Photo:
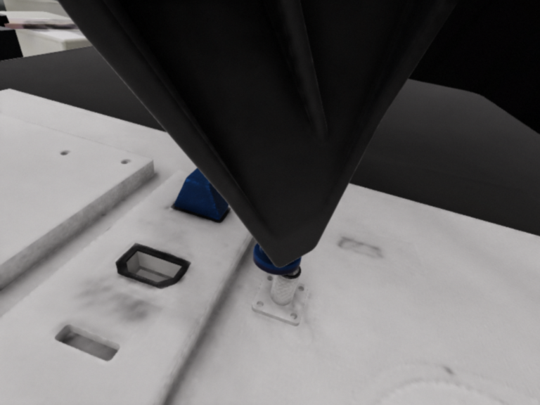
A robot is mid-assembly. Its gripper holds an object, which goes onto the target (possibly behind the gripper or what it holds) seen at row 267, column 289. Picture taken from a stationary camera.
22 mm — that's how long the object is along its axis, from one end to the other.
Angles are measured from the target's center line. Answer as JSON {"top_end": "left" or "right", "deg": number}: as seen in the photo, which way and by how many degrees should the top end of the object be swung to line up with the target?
{"top_end": "right", "deg": 3}
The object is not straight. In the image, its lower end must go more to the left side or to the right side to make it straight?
left
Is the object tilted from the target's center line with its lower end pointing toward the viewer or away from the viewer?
toward
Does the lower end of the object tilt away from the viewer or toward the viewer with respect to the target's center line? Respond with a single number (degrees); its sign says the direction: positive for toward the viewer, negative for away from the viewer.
+8
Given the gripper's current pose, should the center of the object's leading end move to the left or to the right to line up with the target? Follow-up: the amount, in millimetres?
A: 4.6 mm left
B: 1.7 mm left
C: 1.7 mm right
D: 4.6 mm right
D
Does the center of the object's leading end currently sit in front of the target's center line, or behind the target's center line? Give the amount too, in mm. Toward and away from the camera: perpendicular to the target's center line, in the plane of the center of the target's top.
in front, 6.8 mm
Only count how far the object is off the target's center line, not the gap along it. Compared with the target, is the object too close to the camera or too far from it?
Too close
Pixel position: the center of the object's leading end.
(276, 259)
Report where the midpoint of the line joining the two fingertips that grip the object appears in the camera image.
(288, 238)
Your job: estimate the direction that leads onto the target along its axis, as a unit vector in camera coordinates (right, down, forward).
[-0.15, 0.80, 0.58]
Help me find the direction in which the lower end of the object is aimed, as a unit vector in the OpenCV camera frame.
[-0.12, 0.88, 0.46]
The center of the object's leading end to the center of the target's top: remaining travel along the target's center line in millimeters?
9.1 mm
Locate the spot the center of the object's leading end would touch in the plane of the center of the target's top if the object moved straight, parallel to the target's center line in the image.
(271, 279)
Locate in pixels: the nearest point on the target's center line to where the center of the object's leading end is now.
(294, 248)
